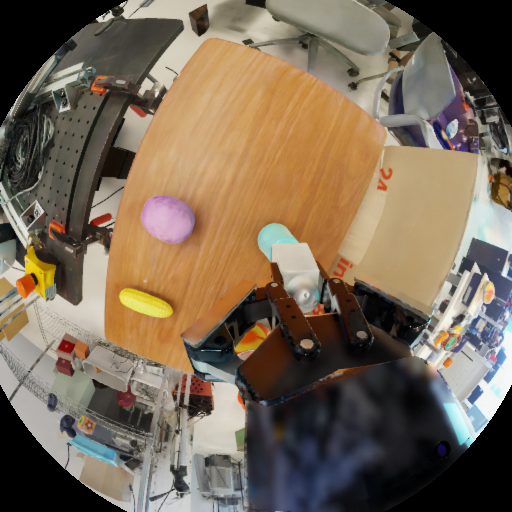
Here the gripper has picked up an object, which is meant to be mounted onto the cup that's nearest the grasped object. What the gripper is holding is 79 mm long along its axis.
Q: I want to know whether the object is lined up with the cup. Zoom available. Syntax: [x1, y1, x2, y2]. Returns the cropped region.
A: [230, 200, 350, 320]
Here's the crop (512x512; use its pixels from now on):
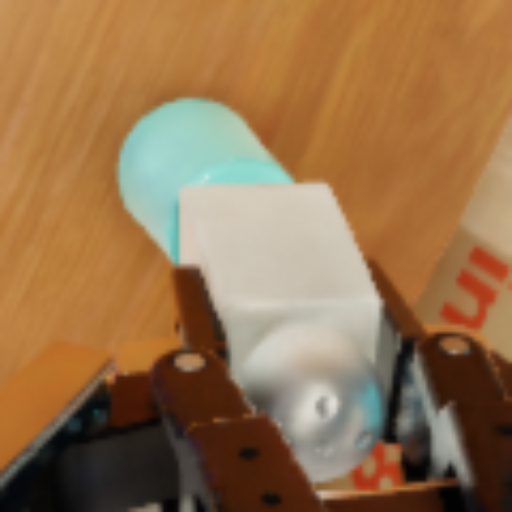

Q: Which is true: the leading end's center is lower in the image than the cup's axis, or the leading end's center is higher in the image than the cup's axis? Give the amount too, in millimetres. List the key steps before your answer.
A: Leading end at (253, 253), cup at (241, 232)
Gap along the axis ≈ 21.9 mm
Pushed straight on, it lands at (230, 225)
Its miss has a component of 7.2 px toward the top of the picture
Scale that way ≈ 3.64 px/mm
Offset = 7.2 / 3.64 = 2.0 mm
Final answer: 2.0 mm higher

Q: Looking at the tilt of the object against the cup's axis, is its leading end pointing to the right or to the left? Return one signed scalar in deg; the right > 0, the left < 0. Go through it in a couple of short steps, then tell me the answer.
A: Leading end at (253, 253)
50 mm back along its center line: (292, 357)
If it were straight, that would be at (326, 344)
The difference has a component of 32.0 px to the left
At about 5.08 px/mm, that's 32.0 / 5.08 = 6.3 mm
Its tail end leans asin(6.3 / 50) = 7° that way, so its leading end points to the right
Final answer: +7

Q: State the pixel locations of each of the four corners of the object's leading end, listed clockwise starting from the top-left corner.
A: (178, 184), (329, 180), (320, 316), (179, 322)

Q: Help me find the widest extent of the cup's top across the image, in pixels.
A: 145

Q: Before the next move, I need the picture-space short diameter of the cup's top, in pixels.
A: 130

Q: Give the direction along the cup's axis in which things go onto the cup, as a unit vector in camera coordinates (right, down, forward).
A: [-0.12, -0.32, 0.94]
